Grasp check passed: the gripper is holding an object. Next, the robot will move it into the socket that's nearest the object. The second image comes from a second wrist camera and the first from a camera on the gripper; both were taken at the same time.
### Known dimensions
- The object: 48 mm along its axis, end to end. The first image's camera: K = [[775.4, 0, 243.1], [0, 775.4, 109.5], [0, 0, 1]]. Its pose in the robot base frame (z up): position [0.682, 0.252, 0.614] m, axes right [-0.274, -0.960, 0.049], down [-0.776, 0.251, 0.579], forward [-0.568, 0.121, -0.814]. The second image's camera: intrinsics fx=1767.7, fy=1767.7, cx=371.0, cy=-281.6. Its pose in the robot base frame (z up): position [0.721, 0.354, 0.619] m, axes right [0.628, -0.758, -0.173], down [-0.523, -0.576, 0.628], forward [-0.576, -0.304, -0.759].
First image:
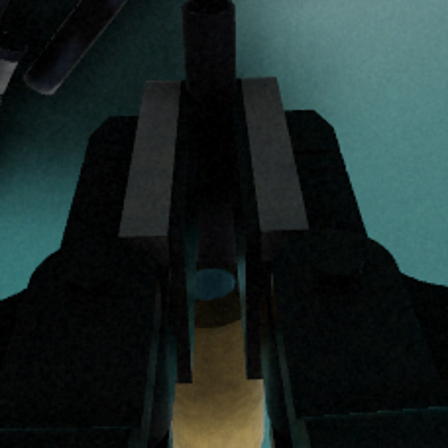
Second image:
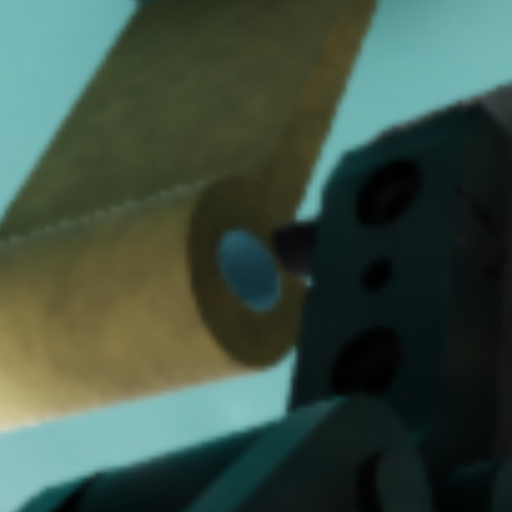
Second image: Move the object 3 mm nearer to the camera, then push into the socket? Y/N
No. Tilt the object's back end 2.7° toward the top of the picture, pivoting on its leading end. Then make that move, and guide it straight in.
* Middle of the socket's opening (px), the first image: (208, 283)
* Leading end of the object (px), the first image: (217, 258)
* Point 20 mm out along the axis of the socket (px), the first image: (203, 192)
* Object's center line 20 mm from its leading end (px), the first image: (214, 169)
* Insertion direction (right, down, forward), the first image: [0.01, 0.81, 0.58]
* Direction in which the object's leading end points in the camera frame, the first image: [0.00, 0.78, 0.62]
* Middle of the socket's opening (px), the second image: (249, 270)
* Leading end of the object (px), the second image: (293, 252)
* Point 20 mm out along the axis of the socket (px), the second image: (420, 224)
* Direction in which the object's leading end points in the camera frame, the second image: [-0.80, 0.31, 0.51]
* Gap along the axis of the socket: 4 mm
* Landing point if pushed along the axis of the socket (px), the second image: (264, 259)
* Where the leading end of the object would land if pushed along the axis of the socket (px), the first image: (217, 273)
